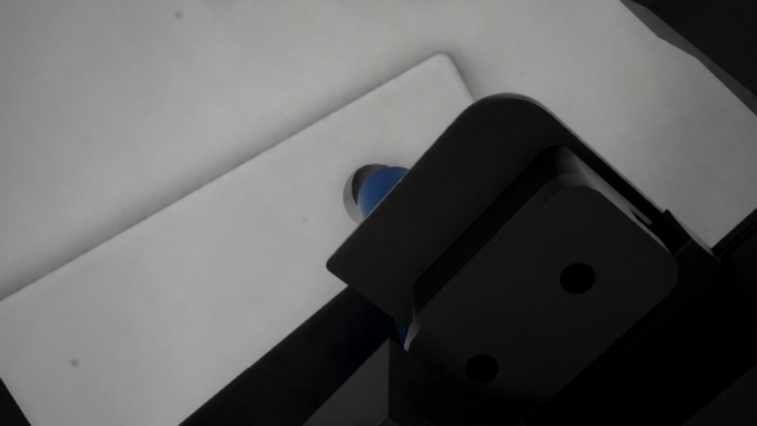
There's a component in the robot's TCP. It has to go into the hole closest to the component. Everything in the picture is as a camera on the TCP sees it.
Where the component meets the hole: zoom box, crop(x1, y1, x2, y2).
crop(330, 60, 540, 270)
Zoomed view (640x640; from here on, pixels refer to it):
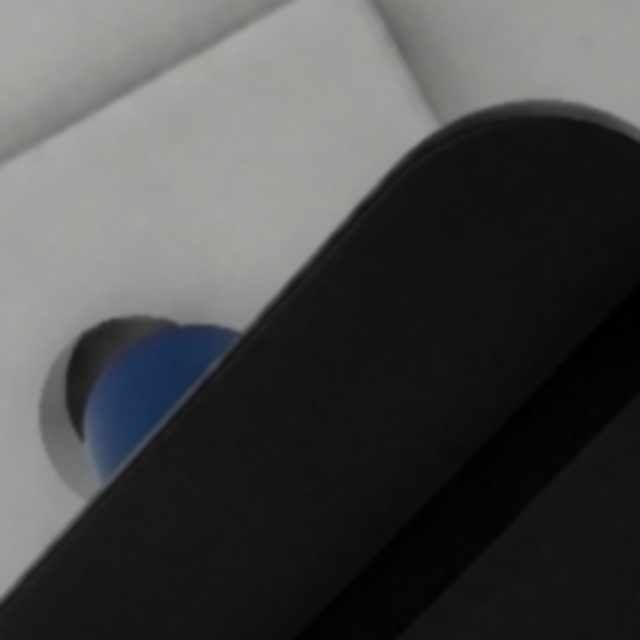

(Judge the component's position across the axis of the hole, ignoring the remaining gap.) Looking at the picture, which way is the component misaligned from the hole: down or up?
Up

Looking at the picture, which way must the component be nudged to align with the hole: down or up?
Down

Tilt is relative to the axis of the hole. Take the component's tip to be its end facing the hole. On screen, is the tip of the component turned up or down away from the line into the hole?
up
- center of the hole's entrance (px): [141, 418]
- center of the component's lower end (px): [186, 414]
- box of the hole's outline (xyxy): [41, 317, 242, 516]
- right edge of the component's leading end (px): [288, 400]
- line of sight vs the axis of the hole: 12°
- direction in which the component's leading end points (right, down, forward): [-0.19, -0.51, 0.84]
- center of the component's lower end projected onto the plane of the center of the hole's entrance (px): [200, 387]
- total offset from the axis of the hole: 5.5 mm
